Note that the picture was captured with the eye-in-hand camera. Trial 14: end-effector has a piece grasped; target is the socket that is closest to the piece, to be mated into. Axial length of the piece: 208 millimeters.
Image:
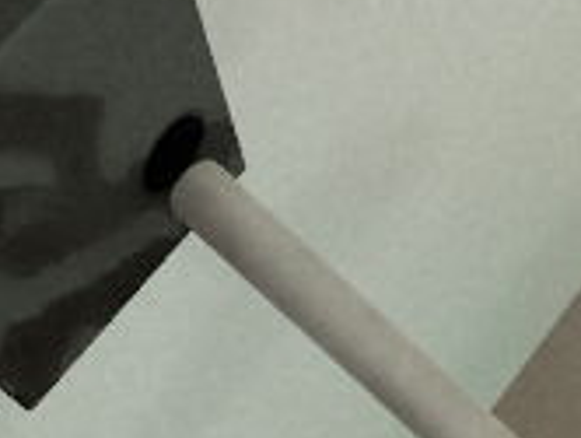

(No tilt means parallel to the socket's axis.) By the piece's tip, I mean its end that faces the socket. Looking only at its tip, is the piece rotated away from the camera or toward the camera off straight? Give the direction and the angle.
Away from the camera, 7°
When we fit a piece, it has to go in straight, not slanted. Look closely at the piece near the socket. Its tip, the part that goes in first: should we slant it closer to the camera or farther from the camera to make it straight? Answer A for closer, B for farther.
A
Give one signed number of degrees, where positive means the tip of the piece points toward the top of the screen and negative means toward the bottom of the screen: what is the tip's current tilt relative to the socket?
6
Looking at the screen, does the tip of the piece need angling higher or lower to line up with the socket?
Lower
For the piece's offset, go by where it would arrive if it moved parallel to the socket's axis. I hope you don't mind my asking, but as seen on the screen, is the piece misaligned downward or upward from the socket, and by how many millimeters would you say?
Downward, 1.7 mm
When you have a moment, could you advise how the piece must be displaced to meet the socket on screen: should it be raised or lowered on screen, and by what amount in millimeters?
Raised, 1.7 mm
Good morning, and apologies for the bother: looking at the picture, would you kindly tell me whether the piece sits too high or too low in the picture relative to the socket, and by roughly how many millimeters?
Too low, by 1.7 mm
